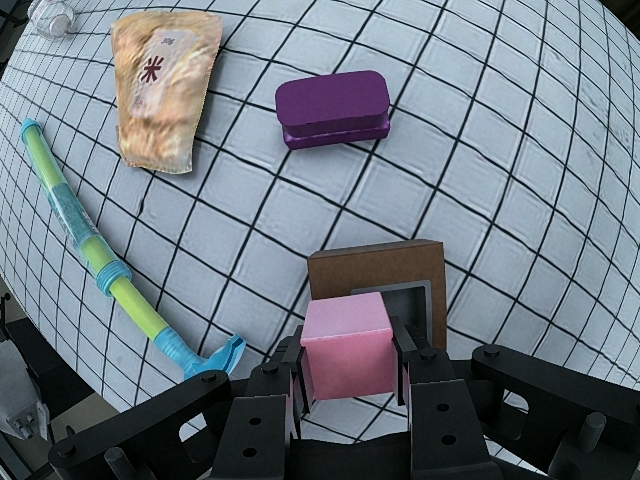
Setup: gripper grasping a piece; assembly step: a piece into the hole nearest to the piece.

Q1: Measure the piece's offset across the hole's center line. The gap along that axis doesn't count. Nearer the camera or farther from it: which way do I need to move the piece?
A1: Farther from it.
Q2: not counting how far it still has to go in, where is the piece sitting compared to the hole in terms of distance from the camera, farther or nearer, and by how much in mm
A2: nearer, 6 mm
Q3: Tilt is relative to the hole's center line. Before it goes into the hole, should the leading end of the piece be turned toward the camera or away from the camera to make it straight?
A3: away
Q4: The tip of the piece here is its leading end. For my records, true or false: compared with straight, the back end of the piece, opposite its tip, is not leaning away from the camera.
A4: False
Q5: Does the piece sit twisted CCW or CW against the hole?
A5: It sits twisted 2° CCW.
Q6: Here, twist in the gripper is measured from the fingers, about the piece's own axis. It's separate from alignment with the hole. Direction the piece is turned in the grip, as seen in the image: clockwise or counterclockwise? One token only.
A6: counterclockwise
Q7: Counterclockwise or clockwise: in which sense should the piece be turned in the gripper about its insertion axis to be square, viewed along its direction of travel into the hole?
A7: Clockwise
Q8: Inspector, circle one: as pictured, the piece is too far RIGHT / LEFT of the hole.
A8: Left
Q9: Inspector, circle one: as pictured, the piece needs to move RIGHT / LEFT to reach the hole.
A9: Right
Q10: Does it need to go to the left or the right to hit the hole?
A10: right
